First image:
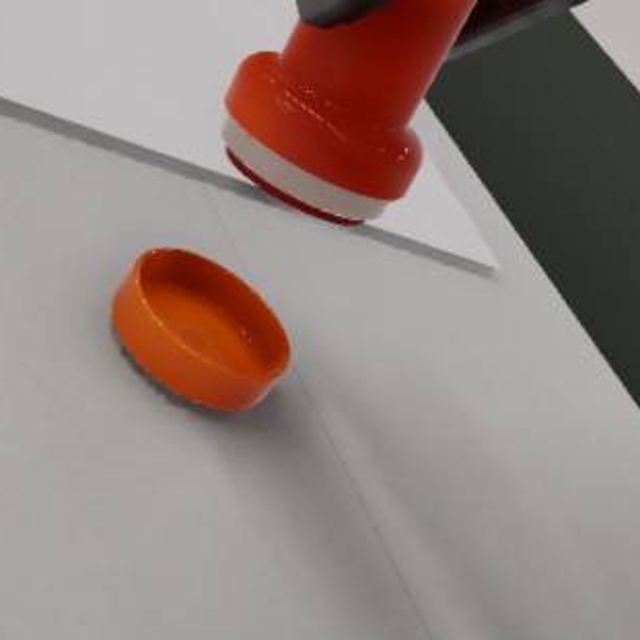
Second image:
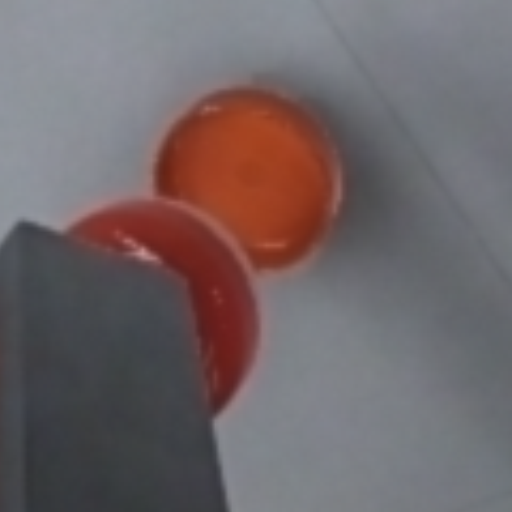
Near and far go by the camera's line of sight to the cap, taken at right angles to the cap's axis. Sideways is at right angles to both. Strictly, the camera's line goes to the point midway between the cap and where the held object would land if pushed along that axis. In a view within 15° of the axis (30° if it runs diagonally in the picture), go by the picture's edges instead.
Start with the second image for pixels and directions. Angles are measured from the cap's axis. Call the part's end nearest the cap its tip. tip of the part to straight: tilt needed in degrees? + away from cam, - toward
-2°
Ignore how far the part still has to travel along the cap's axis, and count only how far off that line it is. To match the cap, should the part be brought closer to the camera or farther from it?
Closer
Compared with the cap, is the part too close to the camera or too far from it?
Too far
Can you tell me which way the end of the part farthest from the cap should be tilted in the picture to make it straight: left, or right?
Right
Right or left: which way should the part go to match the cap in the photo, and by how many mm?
Right, 1 mm
